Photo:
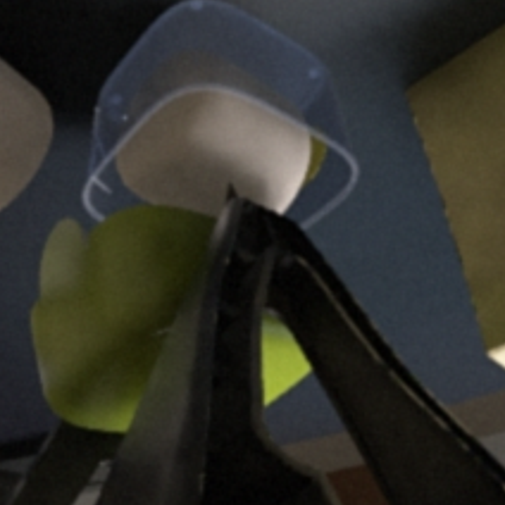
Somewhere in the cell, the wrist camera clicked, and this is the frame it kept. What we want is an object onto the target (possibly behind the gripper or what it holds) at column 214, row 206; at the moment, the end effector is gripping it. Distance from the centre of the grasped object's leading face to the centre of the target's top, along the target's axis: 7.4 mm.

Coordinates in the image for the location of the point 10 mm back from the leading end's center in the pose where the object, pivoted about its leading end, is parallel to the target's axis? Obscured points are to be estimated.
(158, 298)
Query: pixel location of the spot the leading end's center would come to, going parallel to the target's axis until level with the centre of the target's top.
(159, 223)
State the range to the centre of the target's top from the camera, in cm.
13.7 cm
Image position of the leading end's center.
(158, 254)
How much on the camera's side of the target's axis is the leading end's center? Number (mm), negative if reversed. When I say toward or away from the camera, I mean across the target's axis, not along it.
-6
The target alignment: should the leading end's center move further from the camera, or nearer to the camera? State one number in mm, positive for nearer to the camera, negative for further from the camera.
6
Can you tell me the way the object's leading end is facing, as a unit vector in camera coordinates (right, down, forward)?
[-0.20, -0.77, 0.60]
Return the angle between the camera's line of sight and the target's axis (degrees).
52°
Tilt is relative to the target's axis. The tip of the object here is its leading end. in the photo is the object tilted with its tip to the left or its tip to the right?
left
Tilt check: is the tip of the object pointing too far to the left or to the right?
left
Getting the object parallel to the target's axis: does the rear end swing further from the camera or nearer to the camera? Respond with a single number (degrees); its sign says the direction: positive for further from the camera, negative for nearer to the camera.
3
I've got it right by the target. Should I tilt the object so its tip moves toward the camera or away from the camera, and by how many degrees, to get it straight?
Tip toward the camera, 3°
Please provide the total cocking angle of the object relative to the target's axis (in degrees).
12°
